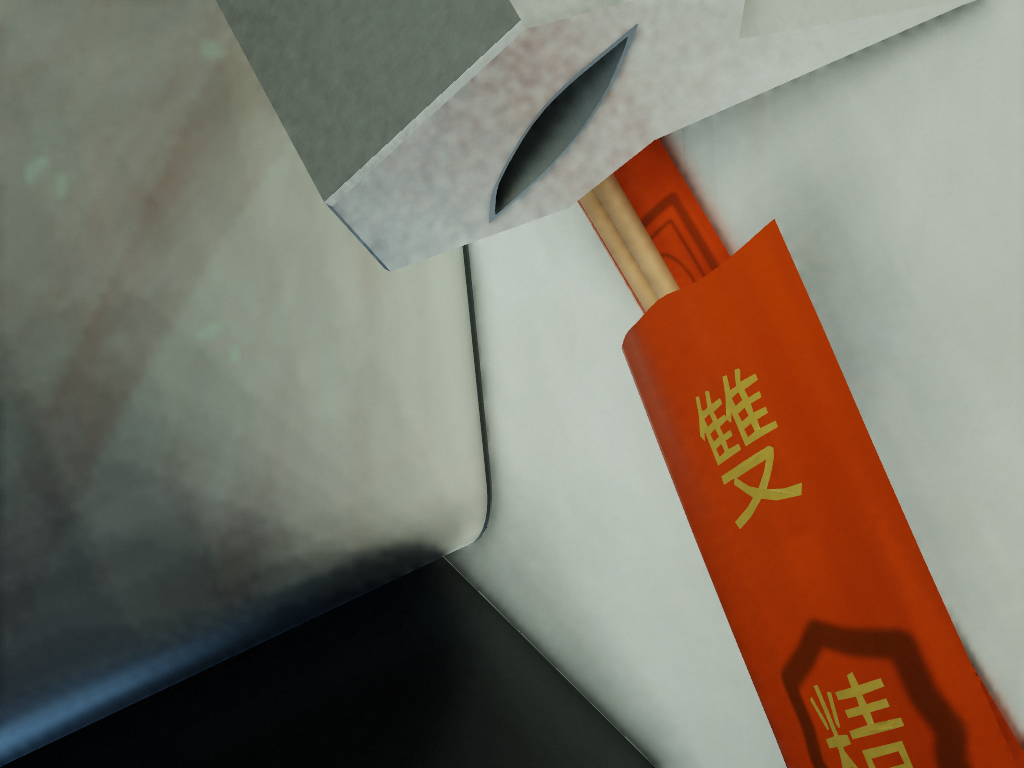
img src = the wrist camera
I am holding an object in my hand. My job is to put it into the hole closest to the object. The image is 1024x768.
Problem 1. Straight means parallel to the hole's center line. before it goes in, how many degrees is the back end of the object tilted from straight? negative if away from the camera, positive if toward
+7°
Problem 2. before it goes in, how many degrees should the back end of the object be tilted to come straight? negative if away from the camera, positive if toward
-7°
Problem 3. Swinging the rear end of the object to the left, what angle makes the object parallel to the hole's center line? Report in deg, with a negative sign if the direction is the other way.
-8
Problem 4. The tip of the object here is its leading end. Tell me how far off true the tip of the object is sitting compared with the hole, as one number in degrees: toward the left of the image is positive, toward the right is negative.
-8°
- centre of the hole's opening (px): (551, 136)
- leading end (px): (686, 284)
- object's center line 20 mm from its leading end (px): (771, 489)
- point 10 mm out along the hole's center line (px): (603, 226)
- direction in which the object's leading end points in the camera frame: [-0.33, -0.91, 0.27]
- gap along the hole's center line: 18.5 mm
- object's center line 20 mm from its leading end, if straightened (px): (800, 477)
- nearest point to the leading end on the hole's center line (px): (649, 304)
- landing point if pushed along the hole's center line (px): (587, 117)
